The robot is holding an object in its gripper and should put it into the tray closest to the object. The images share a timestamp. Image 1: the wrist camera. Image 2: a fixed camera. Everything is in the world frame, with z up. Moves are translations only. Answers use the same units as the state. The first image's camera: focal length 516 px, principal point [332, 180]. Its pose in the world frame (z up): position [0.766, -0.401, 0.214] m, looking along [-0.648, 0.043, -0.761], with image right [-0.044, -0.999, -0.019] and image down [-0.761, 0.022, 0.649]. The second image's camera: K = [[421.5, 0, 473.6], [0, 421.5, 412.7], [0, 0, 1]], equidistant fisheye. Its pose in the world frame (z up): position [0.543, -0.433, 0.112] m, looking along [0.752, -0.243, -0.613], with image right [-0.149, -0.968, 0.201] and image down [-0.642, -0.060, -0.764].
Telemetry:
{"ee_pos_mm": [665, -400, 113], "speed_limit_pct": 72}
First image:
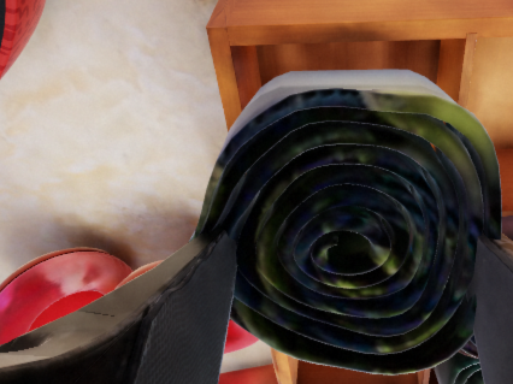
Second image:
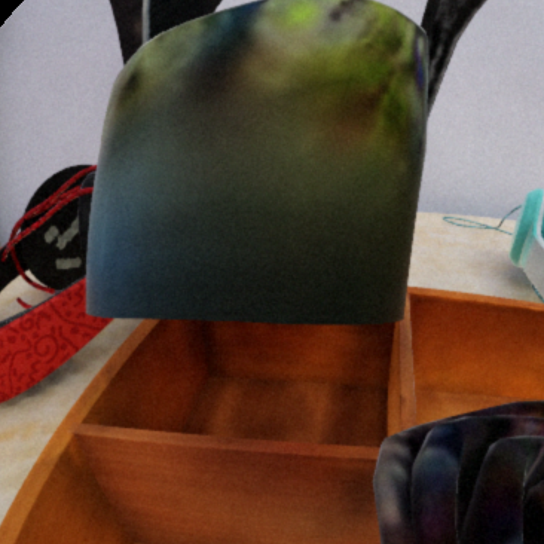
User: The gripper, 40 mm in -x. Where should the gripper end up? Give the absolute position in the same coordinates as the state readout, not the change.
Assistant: [625, -400, 113]
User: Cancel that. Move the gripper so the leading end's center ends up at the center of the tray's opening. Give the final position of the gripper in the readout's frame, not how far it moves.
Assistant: [671, -400, 99]
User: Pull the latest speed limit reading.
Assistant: 72%
